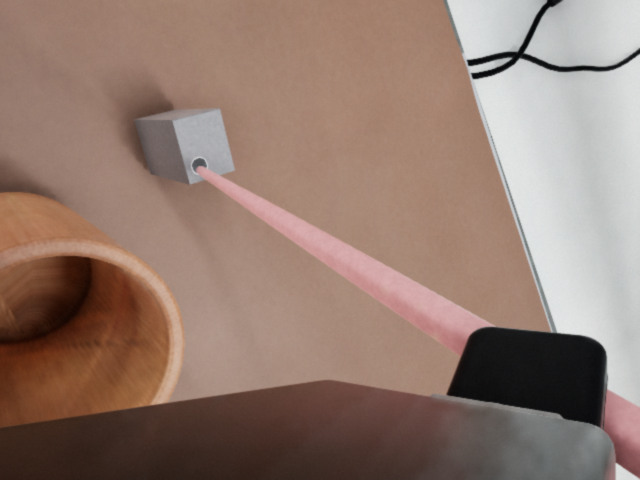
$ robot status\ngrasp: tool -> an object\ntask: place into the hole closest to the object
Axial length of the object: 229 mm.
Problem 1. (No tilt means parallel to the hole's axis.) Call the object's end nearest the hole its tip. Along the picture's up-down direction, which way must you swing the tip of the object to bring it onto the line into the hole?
Downward

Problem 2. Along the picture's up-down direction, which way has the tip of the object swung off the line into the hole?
Upward

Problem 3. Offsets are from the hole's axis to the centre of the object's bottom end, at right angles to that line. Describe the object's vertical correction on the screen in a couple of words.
Move it up

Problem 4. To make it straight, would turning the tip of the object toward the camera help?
Yes

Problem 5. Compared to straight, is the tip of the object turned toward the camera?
No
